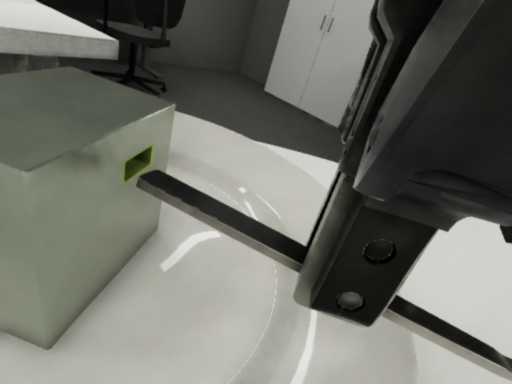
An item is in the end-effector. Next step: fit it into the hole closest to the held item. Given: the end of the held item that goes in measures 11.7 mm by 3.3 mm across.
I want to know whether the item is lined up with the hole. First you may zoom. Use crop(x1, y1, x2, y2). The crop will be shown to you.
crop(60, 70, 360, 370)
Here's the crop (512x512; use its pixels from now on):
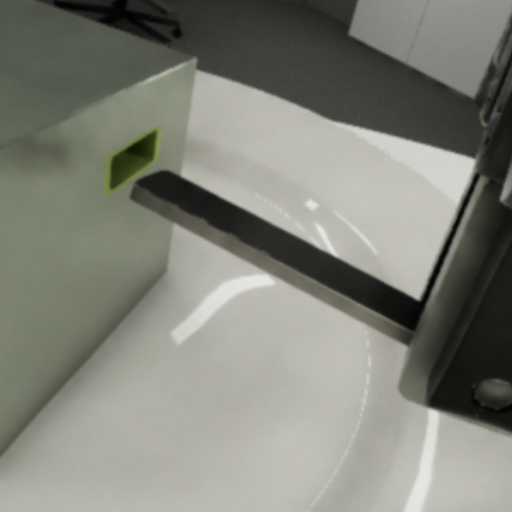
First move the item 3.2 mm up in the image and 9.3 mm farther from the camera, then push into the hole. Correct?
Not yet. Tilt the item's back end 7° up in the image, pivoting on its leading end. Turn it 10° counterclockwise, as seen from its back end. Then make that move, and guide it straight in.
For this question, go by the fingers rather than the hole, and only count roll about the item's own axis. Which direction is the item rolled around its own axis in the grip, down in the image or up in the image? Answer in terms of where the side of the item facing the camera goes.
Up
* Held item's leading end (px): (146, 182)
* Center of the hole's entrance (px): (134, 158)
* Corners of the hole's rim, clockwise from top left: (111, 157), (157, 128), (153, 160), (109, 192)
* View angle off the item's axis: 67°
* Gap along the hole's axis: 7.9 mm
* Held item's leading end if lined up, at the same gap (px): (171, 172)
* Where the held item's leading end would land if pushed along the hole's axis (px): (105, 166)
